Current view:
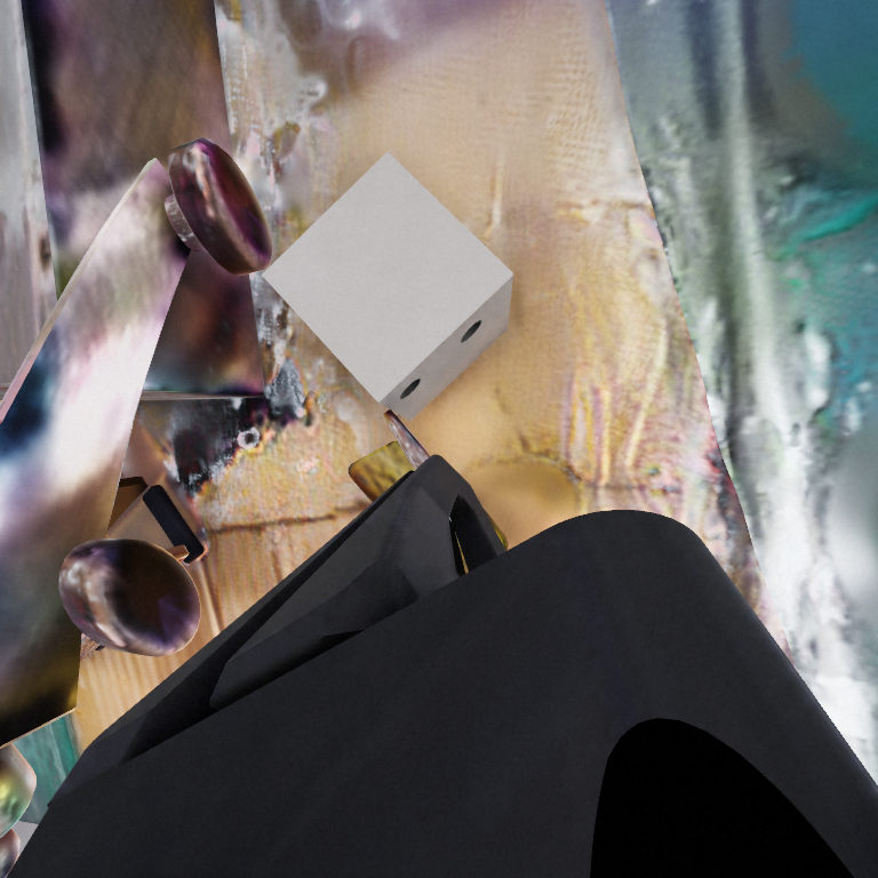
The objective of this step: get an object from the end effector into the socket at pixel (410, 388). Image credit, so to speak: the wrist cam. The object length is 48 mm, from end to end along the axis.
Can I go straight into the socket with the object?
No. Swing the object's tail end 7 degrees right and 9 degrees closer to the camera, pivoting on its leading end. Move the object 8.9 mm right and 3.7 mm farther from the camera. Then push it straight in.
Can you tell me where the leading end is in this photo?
[386, 411]
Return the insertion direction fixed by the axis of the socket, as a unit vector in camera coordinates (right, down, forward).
[-0.67, -0.73, 0.14]
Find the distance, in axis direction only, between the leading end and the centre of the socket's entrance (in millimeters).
1.0 mm
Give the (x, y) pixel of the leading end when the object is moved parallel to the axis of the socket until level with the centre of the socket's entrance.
[383, 408]
